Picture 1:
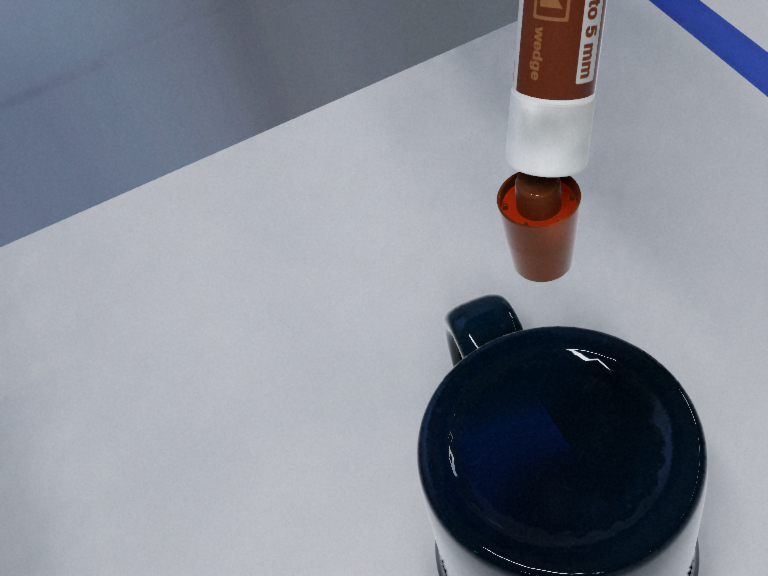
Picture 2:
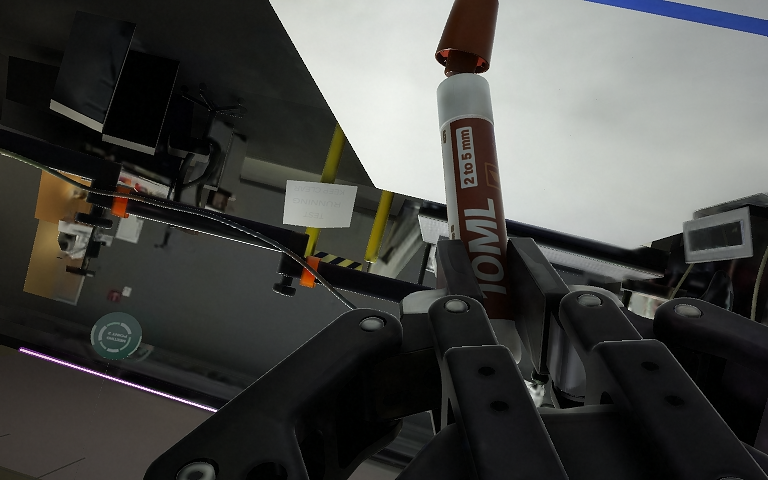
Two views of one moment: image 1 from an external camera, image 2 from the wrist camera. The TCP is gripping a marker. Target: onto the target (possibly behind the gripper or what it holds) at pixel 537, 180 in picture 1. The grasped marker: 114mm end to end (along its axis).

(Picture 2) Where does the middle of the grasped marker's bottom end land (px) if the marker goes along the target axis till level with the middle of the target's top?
(465, 78)
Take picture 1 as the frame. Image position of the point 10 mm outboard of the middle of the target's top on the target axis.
(535, 147)
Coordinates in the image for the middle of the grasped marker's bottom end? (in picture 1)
(545, 161)
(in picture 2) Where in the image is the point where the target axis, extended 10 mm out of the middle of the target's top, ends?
(450, 105)
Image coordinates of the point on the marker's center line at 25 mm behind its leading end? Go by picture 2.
(469, 154)
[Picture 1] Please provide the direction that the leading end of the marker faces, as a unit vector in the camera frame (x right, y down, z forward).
[-0.01, 0.86, 0.51]
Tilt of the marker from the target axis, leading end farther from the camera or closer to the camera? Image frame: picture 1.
closer
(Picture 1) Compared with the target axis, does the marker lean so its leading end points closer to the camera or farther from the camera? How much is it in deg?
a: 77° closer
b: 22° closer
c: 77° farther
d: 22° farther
b
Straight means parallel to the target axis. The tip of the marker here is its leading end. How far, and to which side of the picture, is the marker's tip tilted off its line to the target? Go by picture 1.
9° to the left
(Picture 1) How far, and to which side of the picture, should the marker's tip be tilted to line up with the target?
9° to the right
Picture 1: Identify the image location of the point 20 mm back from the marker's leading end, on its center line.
(555, 72)
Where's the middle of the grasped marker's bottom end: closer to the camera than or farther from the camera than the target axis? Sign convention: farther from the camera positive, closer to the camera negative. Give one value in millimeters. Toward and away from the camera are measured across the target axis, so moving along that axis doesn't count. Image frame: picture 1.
1.5
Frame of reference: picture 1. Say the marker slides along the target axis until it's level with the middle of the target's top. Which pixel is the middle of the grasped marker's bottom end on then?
(546, 174)
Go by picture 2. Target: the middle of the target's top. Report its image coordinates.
(458, 77)
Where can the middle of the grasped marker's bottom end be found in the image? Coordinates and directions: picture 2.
(462, 89)
